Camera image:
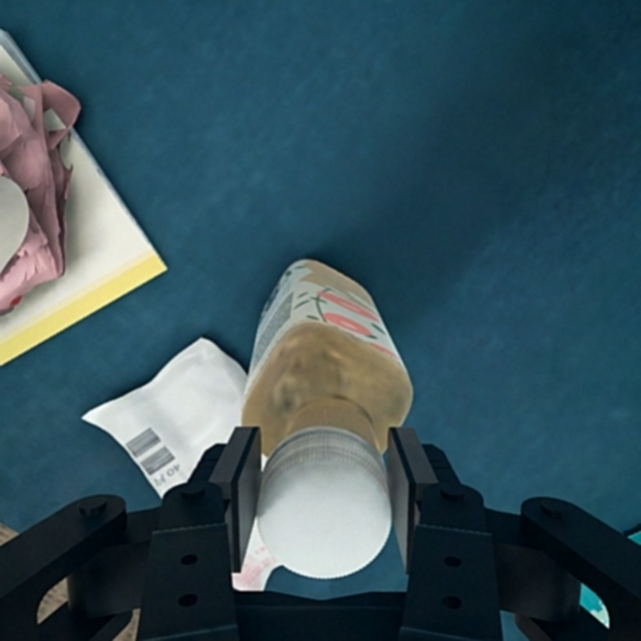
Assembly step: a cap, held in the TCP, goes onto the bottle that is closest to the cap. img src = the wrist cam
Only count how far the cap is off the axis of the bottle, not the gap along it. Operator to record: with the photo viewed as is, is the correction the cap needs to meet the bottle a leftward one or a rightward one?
Rightward
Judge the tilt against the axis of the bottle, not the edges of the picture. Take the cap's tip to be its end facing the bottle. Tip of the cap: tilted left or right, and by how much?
Right by 3°
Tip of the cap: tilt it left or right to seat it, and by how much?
Left by 3°
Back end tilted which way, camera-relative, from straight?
Toward the camera.
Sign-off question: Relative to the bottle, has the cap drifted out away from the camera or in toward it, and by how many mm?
In toward the camera, 2.7 mm
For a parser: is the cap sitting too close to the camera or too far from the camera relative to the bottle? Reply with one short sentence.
It is too close to the camera.
